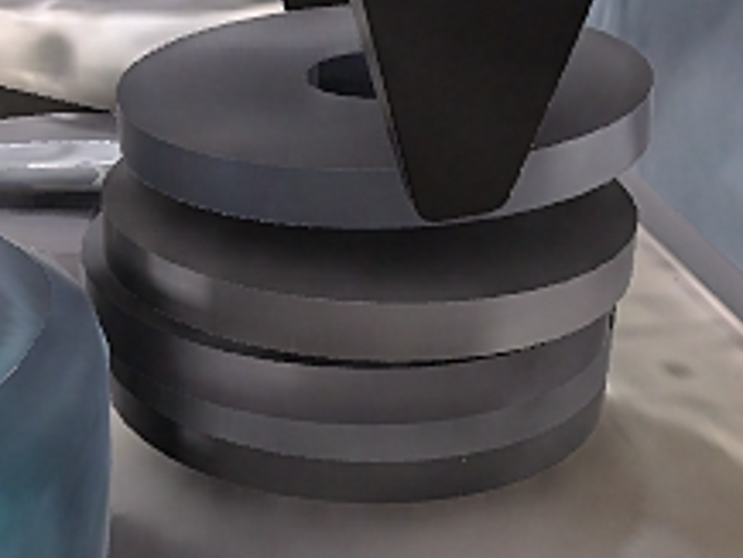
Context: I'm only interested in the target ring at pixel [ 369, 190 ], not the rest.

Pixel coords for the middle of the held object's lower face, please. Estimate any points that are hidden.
[384, 124]
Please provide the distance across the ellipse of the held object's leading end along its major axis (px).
531 px
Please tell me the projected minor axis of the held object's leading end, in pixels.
179 px
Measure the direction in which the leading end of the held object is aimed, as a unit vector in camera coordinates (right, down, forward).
[0.04, 0.92, 0.38]
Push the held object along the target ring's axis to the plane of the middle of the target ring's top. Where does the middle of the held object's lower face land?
[381, 176]
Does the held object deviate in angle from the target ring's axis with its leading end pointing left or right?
Right
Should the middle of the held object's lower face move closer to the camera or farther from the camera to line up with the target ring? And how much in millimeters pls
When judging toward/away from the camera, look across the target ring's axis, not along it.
Closer, 5.9 mm
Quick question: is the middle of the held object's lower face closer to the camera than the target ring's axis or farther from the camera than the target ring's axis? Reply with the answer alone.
Farther
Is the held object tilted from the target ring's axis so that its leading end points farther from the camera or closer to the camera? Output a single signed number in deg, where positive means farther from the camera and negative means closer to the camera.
+1
